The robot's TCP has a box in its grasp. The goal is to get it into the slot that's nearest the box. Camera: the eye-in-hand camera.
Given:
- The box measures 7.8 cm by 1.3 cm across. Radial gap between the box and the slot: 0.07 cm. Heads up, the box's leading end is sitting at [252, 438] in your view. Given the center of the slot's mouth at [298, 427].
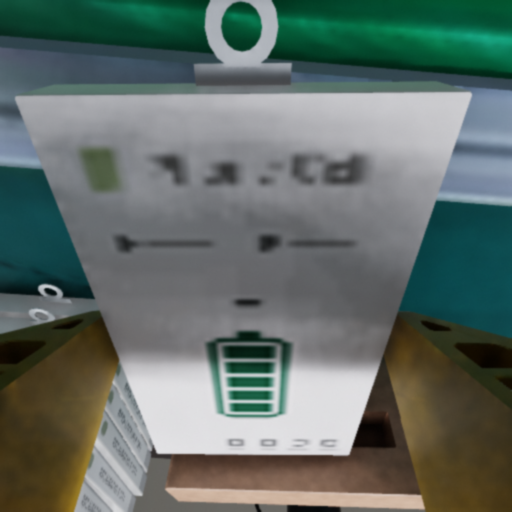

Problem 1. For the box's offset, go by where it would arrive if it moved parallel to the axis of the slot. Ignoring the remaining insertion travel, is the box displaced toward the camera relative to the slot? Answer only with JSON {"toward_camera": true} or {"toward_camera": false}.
{"toward_camera": true}
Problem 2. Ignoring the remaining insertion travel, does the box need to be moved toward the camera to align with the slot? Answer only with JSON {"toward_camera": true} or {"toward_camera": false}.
{"toward_camera": false}
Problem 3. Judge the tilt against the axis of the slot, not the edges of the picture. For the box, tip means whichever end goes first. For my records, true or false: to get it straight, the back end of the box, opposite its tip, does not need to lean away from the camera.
True
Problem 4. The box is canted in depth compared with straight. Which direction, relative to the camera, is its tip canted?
Toward the camera
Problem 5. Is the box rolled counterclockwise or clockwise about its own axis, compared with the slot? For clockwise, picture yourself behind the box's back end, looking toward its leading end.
Counterclockwise
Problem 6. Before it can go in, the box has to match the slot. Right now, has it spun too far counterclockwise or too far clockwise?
counterclockwise
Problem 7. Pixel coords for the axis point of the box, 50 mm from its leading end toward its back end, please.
[250, 364]
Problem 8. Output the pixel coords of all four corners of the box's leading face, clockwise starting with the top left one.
[164, 422], [342, 423], [349, 456], [156, 454]
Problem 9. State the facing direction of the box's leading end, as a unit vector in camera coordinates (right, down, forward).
[0.01, 0.82, 0.57]
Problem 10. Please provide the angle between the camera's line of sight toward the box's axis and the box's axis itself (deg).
25°
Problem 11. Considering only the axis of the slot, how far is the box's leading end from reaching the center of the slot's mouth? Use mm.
5.6 mm
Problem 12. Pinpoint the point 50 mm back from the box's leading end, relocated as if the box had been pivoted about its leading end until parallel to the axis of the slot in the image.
[238, 383]
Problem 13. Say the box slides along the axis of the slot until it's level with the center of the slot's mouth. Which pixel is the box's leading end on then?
[254, 443]
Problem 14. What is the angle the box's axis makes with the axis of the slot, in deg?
9°
